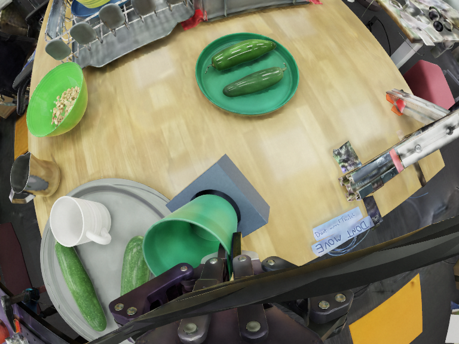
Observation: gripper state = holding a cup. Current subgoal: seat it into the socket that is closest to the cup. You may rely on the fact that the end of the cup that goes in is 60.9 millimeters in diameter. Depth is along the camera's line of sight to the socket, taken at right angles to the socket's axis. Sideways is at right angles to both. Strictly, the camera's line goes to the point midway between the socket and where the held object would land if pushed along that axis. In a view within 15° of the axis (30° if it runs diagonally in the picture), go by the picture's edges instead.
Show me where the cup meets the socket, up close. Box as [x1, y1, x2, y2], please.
[140, 140, 310, 310]
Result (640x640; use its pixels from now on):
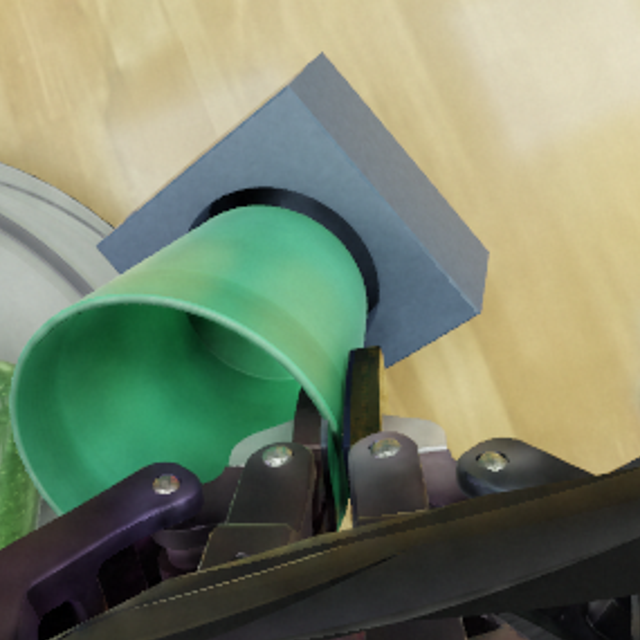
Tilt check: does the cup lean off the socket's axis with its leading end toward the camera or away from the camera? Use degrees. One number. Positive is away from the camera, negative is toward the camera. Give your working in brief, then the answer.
If it were straight, the cup would be seen about 36° from end-on
It's seen about 28° from end-on
Its back end leans 36 - 28 = 8° toward the camera, so its leading end points away from the camera
So: +8
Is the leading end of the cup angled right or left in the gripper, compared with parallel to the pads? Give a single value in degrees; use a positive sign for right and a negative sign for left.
+8
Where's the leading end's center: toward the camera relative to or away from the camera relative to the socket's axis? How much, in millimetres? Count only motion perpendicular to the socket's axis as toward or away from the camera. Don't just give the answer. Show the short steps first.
Leading end at (270, 296), socket at (277, 282)
Gap along the axis ≈ 7.8 mm
Pushed straight in, it lands at (277, 284)
Its miss has a component of 1.1 px away from the camera
Scale that way ≈ 2.74 px/mm
Offset = 1.1 / 2.74 = 0.4 mm
So: away, 0.4 mm
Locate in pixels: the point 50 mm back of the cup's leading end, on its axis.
(218, 380)
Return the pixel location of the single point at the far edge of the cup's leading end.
(228, 365)
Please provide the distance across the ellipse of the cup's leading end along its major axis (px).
195 px
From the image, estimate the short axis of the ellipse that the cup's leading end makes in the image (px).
170 px
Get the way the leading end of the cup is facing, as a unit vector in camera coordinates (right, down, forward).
[0.17, -0.20, 0.96]
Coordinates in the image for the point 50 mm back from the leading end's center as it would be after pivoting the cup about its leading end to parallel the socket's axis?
(208, 398)
